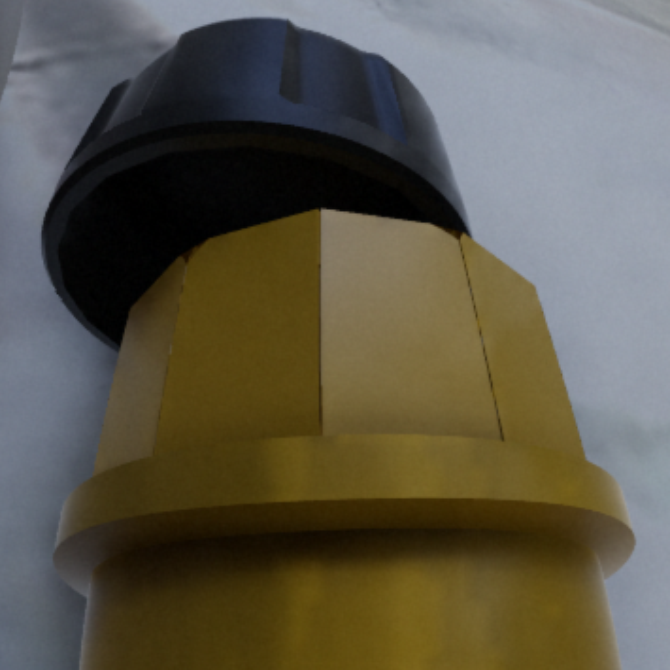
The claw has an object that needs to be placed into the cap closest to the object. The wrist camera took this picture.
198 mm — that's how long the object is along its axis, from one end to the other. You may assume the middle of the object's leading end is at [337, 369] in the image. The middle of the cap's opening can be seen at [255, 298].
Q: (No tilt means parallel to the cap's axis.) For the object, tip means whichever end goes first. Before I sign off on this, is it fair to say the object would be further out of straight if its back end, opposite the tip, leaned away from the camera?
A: No
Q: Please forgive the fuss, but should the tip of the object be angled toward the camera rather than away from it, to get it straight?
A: Yes
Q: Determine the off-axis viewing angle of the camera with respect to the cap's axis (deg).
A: 56°
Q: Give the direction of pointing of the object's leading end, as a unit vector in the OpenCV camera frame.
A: [-0.05, -0.66, 0.75]
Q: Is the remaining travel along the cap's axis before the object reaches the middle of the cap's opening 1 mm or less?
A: No
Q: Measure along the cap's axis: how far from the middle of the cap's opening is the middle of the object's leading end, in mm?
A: 9 mm
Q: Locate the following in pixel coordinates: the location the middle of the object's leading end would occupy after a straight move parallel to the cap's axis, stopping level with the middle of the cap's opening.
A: [336, 299]
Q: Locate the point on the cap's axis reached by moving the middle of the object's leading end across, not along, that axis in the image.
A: [249, 367]
